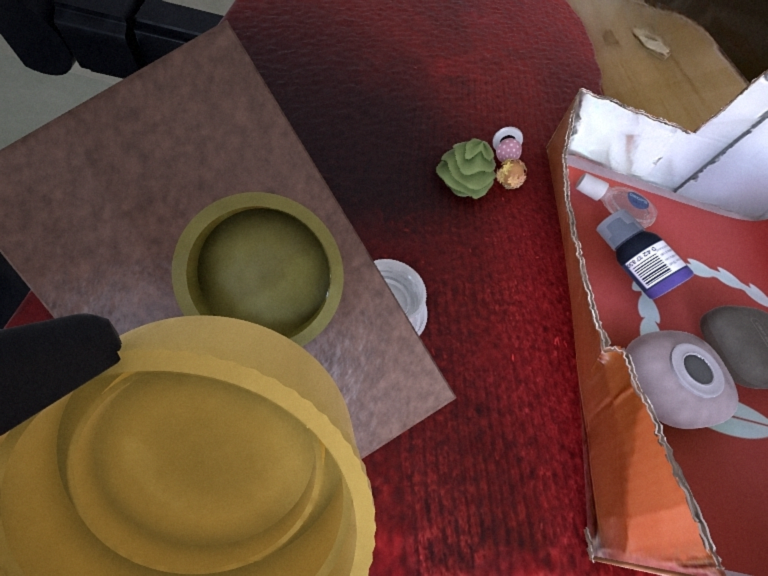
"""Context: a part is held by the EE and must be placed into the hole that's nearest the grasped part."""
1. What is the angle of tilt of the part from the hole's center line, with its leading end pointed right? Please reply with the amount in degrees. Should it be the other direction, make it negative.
0

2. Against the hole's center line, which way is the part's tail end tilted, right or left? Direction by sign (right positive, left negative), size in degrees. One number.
0

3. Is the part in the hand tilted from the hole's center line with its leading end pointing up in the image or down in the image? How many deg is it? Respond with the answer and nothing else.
Up, 4 degrees

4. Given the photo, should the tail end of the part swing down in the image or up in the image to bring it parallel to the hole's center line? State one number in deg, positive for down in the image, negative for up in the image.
-4

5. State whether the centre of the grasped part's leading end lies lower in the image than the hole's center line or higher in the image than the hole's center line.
Lower

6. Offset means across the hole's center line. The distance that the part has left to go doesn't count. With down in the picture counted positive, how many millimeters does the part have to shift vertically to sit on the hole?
-12.2 mm

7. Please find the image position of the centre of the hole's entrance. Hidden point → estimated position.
(260, 277)

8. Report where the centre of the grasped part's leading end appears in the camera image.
(212, 447)

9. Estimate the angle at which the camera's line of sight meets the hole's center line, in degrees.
11 degrees

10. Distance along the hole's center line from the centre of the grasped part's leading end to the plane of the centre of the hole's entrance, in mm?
Unclear when looking along the axis: about 50 to 61 mm. A look from the side would settle it.

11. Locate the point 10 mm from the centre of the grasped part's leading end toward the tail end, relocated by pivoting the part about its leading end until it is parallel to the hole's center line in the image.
(178, 513)

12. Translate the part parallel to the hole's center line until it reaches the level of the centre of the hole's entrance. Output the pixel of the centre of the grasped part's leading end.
(275, 327)

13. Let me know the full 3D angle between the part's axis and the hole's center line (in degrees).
4 degrees
